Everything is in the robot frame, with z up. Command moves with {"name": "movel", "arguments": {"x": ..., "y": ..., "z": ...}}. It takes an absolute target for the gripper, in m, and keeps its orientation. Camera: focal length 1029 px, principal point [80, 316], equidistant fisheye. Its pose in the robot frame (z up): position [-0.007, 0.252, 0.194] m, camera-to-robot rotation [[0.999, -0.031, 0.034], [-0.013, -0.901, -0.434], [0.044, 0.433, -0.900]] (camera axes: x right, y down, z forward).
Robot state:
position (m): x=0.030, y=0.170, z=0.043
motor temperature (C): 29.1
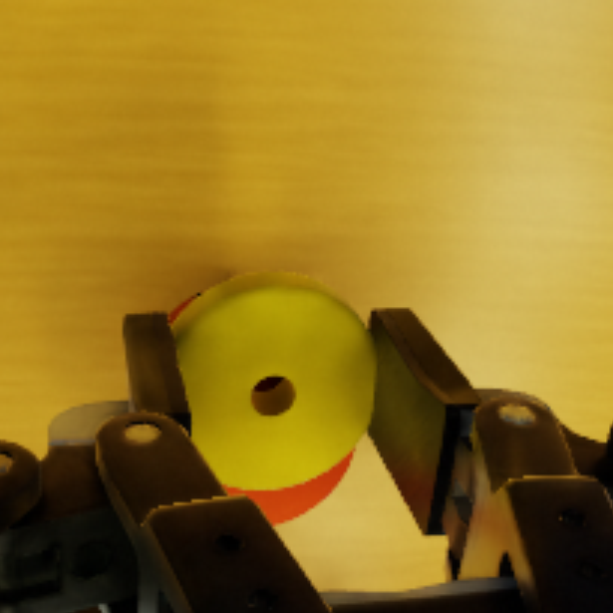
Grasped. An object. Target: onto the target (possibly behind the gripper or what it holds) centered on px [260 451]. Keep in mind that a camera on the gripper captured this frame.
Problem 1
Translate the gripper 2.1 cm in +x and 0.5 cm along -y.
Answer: {"name": "movel", "arguments": {"x": 0.051, "y": 0.165, "z": 0.043}}
